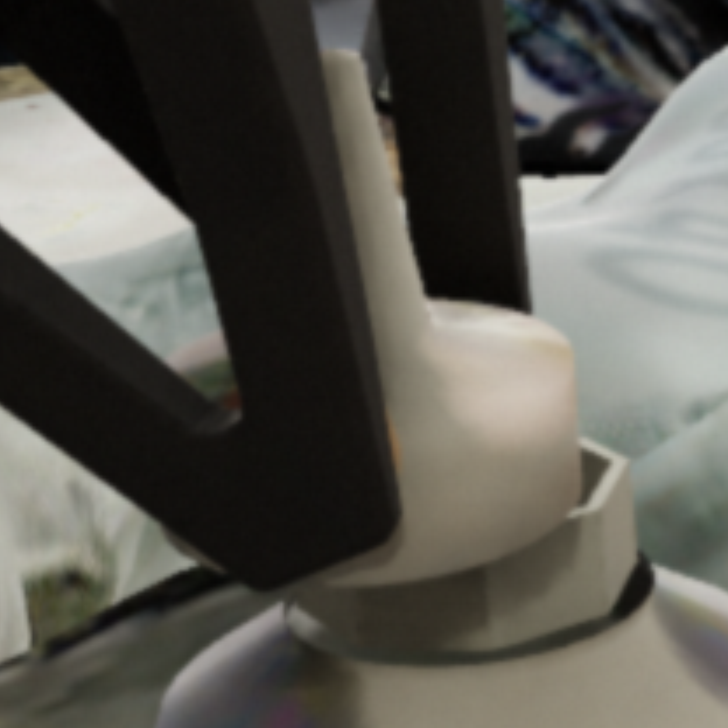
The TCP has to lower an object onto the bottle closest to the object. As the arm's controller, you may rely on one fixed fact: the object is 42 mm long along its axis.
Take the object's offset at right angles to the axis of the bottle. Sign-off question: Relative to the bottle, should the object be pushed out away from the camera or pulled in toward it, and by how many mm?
Out away from the camera, 11 mm
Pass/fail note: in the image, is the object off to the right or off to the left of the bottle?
Off to the left
